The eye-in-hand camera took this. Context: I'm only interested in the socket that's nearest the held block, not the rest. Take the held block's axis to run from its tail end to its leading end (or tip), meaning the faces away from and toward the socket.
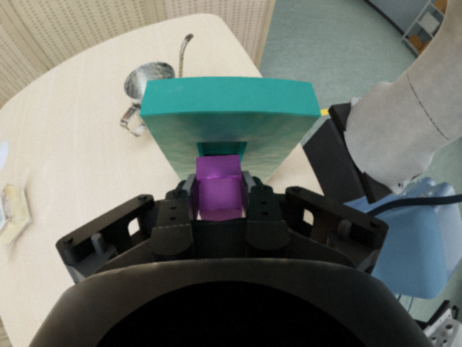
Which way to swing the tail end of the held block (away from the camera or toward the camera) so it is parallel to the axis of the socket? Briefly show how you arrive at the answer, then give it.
If it were straight, the held block would be seen about 74° from end-on
It's seen about 60° from end-on
Its tail end leans 74 - 60 = 14° toward the camera, so its leading end points away from the camera
Answer: away
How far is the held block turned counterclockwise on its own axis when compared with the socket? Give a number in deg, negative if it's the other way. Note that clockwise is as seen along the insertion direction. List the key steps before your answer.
Across its leading end, its midline runs from (201, 179) to (237, 177)
Matched to the socket, that would run from (201, 178) to (237, 177)
So it's rolled about 2° counterclockwise
Answer: 2
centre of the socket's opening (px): (221, 159)
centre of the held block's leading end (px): (219, 178)
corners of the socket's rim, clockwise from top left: (196, 142), (247, 141), (238, 171), (203, 172)
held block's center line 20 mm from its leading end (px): (220, 200)
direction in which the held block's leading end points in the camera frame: [-0.07, -0.85, 0.52]
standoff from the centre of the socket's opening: 15.4 mm
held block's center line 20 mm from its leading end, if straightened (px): (220, 201)
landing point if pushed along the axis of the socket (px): (218, 160)
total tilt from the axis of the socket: 14 degrees
